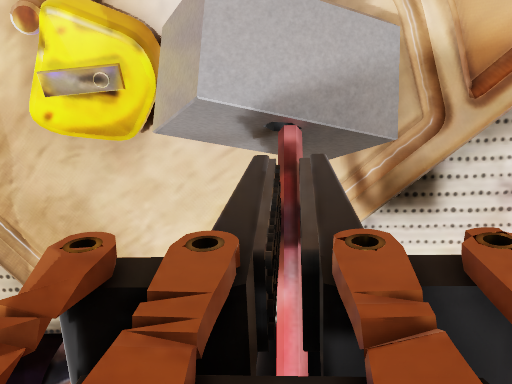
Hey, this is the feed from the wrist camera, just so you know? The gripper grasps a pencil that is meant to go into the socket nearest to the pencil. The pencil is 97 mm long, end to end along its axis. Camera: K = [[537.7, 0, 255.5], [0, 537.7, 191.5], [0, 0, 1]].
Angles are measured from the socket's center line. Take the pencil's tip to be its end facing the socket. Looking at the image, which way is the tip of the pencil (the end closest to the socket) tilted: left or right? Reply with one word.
left
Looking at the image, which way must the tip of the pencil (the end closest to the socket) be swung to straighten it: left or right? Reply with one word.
right
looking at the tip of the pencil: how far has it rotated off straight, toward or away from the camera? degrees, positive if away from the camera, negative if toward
+25°
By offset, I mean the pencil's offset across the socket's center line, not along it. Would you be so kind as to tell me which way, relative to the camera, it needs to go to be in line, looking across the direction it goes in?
Away from the camera
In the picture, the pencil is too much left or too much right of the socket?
Too much right
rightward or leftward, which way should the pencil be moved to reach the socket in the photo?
leftward
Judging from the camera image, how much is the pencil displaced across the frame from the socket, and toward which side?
3 mm toward the right
